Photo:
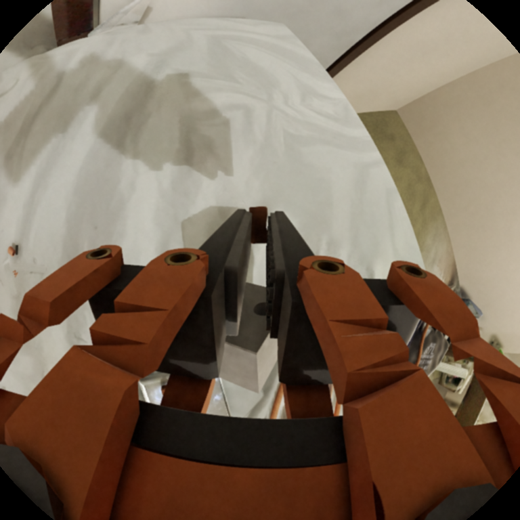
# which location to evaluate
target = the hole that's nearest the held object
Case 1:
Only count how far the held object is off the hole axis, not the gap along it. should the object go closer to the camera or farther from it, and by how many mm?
closer to the camera, 9.1 mm

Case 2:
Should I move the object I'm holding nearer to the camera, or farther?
I should move it nearer.

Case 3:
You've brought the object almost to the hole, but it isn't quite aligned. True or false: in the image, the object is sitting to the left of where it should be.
True

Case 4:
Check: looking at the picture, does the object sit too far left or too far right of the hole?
Too far left

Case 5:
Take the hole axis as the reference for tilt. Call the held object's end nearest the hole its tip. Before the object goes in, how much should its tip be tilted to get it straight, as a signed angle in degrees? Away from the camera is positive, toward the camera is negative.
+15°
